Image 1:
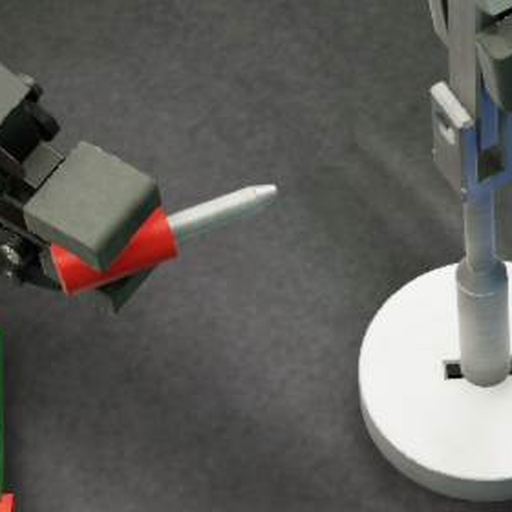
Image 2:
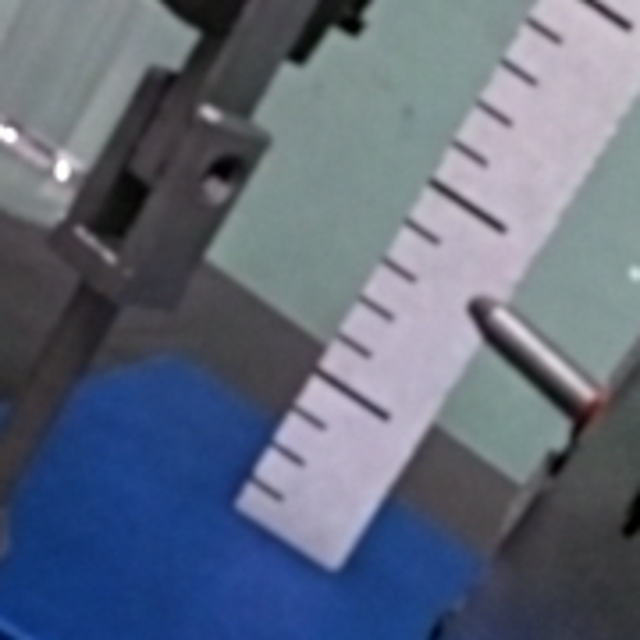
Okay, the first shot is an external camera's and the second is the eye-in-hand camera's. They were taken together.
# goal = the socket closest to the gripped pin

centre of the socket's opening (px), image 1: x=445, y=127
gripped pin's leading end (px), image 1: x=276, y=190
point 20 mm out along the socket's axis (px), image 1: x=356, y=173
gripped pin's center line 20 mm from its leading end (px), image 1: x=177, y=226
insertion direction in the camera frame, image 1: [0.87, -0.45, 0.21]
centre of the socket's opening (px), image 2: x=221, y=178
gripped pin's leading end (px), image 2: x=474, y=302
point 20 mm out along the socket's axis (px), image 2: x=335, y=273
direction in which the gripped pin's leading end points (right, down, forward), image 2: [-0.65, -0.63, 0.42]
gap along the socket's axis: 36.7 mm
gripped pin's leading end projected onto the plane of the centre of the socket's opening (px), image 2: x=253, y=123
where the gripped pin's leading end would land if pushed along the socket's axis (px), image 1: x=444, y=105
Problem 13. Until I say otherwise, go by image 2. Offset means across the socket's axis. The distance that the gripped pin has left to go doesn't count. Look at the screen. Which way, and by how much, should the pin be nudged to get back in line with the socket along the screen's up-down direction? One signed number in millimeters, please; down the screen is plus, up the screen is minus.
+7.4 mm
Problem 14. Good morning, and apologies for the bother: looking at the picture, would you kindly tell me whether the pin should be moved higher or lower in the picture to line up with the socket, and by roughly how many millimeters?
Lower, by 7.4 mm
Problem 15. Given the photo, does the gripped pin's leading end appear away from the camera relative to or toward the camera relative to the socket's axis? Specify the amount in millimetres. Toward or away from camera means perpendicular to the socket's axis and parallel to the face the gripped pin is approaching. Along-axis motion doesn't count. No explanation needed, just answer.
1.6 mm toward
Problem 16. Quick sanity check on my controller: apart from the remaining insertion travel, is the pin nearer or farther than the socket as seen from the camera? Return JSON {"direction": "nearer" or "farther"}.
{"direction": "nearer"}
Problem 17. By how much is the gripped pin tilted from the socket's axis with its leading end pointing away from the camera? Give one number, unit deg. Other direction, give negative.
+8.4
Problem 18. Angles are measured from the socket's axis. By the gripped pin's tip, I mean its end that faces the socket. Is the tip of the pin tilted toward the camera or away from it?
away
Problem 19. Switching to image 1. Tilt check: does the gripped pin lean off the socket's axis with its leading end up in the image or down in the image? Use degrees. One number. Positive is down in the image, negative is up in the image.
+6.9
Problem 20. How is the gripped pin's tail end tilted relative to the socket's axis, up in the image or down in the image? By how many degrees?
6.9° up
